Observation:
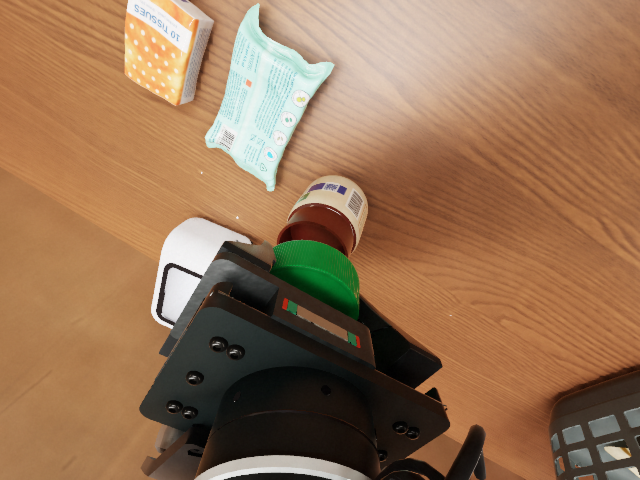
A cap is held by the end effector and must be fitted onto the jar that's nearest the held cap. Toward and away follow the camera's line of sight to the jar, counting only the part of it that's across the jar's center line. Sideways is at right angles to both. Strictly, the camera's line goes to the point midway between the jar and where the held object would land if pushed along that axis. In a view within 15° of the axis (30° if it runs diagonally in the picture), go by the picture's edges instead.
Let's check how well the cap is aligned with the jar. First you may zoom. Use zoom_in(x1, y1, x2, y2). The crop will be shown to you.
zoom_in(220, 160, 440, 380)
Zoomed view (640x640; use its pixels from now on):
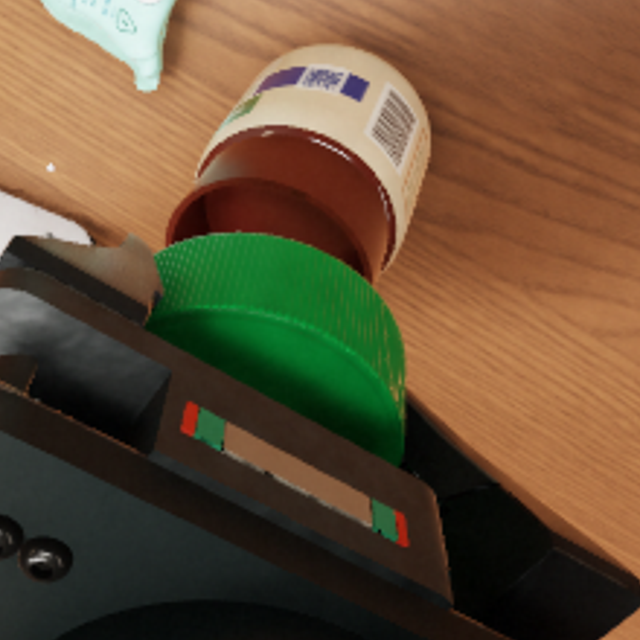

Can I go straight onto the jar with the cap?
Not yet. Tilt the cap's tail end 9° to the left and 7° away from the viewer, pivoting on its leading end. Move the cap 0.64 cm to the left and 1.12 cm away from the viewer. Then guide it straight on.

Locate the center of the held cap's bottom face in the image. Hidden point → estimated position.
[252, 358]

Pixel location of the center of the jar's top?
[266, 271]

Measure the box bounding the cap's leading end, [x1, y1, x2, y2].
[103, 232, 404, 463]

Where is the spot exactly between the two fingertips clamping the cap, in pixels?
[259, 325]

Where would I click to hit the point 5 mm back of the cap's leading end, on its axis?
[249, 373]

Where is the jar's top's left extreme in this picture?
[167, 223]

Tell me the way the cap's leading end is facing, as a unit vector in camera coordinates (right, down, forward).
[0.10, -0.54, 0.84]

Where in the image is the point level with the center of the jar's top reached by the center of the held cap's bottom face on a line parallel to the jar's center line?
[301, 253]

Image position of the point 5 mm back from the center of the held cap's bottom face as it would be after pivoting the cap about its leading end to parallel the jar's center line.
[245, 374]
